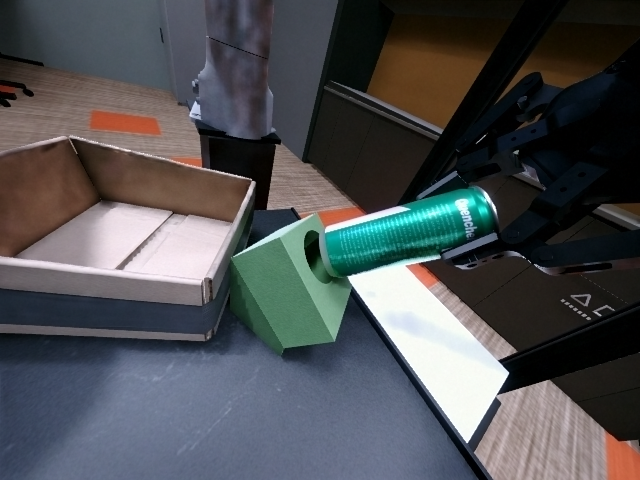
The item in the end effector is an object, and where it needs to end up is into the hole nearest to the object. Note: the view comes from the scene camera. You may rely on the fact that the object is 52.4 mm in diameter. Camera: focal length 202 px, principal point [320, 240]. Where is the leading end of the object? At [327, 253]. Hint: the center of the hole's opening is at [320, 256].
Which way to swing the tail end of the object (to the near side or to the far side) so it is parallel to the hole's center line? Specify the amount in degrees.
8 degrees to the near side

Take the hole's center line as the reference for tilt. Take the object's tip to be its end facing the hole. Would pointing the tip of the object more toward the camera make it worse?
Yes

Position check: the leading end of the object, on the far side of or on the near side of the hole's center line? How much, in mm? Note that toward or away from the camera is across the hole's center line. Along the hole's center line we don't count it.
Hard to tell from this view: somewhere between 4.0 mm to the near side and 7.0 mm to the far side. A closer look or another angle would help.

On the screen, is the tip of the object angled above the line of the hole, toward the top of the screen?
Yes

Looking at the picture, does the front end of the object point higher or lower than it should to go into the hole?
higher

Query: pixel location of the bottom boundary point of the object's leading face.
[333, 276]

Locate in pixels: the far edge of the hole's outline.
[330, 252]

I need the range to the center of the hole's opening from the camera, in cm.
20.6 cm

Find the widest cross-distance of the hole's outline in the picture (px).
56

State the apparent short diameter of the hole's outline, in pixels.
25

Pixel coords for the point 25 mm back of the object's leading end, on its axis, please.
[351, 247]

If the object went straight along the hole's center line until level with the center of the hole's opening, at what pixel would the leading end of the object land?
[320, 255]

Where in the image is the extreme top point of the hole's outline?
[311, 230]

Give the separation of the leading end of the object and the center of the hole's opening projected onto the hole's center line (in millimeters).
8.5

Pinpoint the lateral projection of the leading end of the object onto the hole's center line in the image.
[327, 253]
